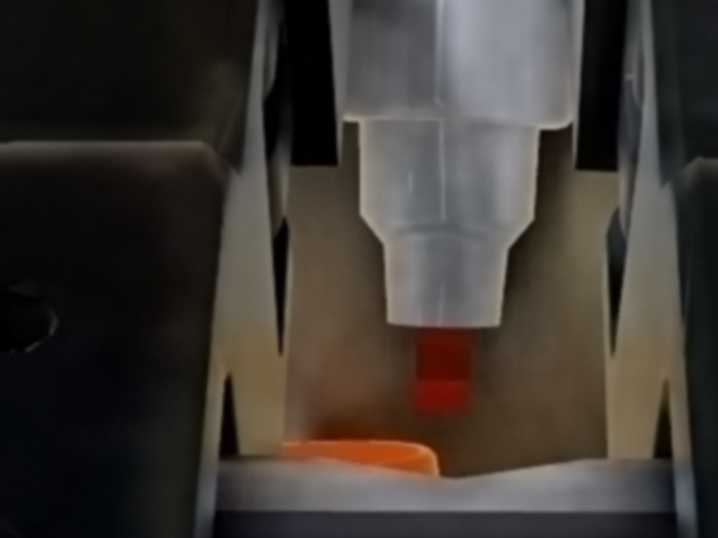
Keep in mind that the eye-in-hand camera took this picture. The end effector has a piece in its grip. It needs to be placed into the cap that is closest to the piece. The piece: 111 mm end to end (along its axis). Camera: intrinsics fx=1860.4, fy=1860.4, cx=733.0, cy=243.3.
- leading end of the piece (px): (440, 413)
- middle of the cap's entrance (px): (318, 455)
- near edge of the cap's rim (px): (315, 469)
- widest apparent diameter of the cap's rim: 203 px
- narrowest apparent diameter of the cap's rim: 26 px
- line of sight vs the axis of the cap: 83°
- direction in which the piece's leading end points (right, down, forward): [-0.04, 1.00, 0.02]
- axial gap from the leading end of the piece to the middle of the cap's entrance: 2.3 mm
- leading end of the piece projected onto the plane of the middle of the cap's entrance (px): (441, 447)
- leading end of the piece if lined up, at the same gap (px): (317, 420)
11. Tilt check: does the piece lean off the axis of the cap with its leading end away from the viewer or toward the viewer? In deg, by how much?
away, 1°
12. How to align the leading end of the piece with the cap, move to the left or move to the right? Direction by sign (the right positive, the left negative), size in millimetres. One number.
-7.9
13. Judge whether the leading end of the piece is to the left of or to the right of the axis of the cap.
right
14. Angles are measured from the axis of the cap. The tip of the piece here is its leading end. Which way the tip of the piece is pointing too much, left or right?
It points too much to the left.
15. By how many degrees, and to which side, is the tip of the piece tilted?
3° to the left
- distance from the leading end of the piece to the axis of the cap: 8.0 mm
